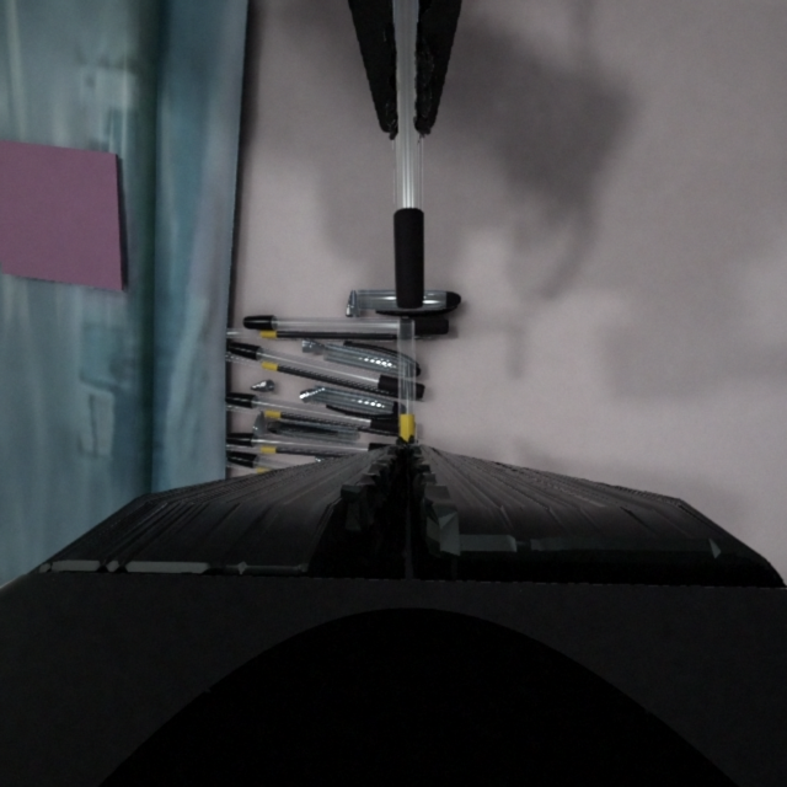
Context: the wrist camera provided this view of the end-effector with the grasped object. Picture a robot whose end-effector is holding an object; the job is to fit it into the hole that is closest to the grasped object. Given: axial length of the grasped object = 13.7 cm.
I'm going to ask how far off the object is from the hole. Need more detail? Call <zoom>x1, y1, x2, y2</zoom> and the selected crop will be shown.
<zoom>320, 280, 450, 410</zoom>
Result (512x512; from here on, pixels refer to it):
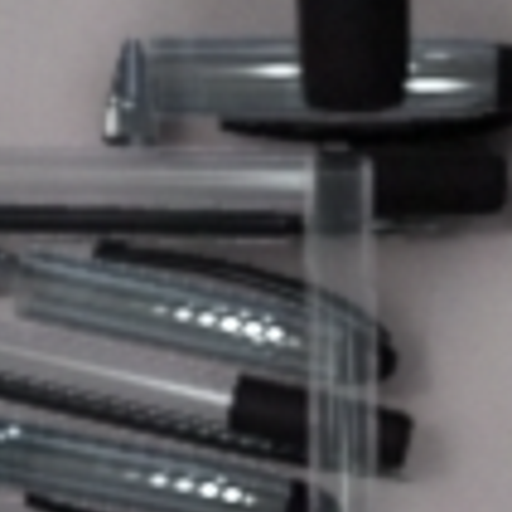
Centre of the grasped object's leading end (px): (338, 164)
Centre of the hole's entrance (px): (354, 108)
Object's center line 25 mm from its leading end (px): (343, 459)
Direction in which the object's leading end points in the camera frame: [-0.01, -1.00, 0.07]
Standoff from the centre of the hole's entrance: 4.5 mm
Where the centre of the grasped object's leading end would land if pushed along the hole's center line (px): (336, 109)
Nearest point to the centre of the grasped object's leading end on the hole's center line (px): (356, 163)
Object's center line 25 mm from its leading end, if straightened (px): (348, 451)

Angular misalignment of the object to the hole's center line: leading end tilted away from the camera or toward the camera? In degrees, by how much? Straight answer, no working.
Away, 18 deg

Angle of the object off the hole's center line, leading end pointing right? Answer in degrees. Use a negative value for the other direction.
+1
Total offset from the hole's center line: 1.5 mm
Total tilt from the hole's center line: 18 deg
